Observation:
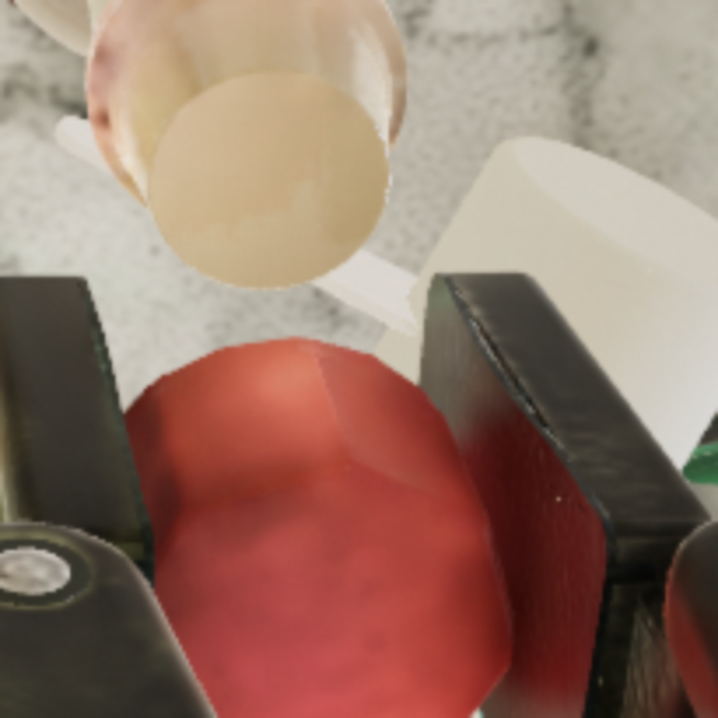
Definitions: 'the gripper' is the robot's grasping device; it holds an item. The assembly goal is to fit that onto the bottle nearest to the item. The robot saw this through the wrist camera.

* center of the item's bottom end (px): (269, 504)
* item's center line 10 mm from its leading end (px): (298, 599)
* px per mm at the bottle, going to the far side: 12.2
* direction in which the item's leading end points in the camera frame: [-0.04, -0.45, 0.89]
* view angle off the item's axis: 36 degrees
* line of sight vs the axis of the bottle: 24 degrees
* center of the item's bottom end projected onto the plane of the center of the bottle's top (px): (227, 269)

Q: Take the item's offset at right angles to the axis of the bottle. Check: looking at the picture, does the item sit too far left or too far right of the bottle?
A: Too far left

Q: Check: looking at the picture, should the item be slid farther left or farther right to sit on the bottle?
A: Farther right

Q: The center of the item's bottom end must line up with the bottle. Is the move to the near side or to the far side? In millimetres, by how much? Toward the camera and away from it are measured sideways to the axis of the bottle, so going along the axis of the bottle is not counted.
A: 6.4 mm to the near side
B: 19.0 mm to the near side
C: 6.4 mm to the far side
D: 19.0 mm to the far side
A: A

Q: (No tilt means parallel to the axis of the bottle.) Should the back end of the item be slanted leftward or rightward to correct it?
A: It should be slanted leftward.

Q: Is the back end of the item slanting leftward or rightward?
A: It slants rightward.

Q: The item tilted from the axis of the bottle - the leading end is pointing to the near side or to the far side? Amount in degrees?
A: near side, 5 degrees

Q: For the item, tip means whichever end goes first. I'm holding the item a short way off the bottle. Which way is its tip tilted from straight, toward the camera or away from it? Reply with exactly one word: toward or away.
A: toward
